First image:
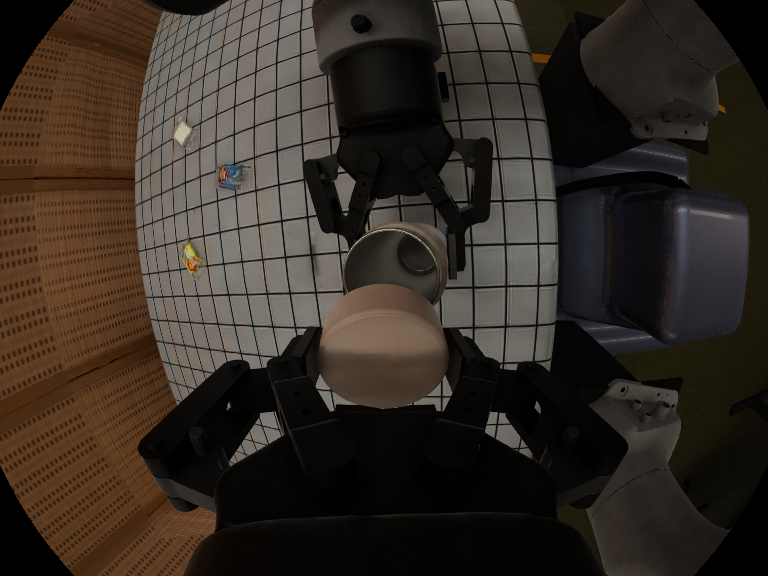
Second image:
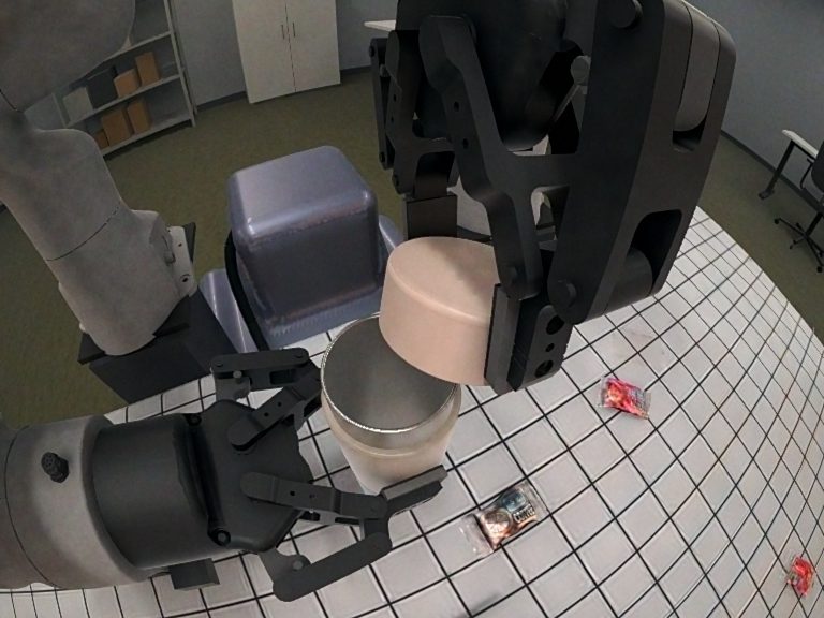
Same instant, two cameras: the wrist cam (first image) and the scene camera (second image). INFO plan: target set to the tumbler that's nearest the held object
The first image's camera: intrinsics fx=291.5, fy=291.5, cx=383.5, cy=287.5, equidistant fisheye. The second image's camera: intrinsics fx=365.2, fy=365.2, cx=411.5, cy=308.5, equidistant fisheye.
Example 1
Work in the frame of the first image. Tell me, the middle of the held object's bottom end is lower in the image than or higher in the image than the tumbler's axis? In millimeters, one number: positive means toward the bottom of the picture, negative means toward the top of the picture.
29.3
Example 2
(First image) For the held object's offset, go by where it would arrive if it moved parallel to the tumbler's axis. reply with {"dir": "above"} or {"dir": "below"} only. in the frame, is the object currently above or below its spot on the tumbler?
{"dir": "below"}
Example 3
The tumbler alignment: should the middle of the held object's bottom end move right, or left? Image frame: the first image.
right
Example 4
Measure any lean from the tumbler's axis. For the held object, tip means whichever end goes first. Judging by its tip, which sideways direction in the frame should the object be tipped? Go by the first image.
Right
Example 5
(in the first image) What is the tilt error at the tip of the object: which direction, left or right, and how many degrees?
Left, 13°
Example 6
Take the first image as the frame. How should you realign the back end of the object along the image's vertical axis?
Tilt it up
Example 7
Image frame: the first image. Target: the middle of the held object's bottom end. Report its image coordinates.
(382, 335)
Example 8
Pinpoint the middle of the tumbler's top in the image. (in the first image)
(389, 278)
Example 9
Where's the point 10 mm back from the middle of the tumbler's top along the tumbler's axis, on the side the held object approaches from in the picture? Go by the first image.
(385, 282)
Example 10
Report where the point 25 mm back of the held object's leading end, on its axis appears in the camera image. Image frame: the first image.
(383, 367)
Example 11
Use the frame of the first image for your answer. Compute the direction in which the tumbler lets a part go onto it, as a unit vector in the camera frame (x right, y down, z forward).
[0.23, -0.21, 0.95]
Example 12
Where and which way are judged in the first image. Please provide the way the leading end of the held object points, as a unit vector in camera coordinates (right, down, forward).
[-0.01, -0.47, 0.89]
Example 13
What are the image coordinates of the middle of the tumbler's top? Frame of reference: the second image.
(389, 366)
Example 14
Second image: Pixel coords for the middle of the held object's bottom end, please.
(460, 329)
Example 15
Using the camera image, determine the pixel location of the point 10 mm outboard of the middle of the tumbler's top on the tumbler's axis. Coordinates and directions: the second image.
(388, 353)
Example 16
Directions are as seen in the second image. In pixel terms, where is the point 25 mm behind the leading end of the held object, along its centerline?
(476, 272)
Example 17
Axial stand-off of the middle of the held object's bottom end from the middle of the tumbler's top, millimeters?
12.0 mm
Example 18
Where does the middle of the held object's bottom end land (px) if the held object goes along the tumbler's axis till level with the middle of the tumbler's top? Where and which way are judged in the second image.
(456, 346)
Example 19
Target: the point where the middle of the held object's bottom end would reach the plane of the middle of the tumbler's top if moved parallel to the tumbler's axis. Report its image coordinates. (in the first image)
(387, 328)
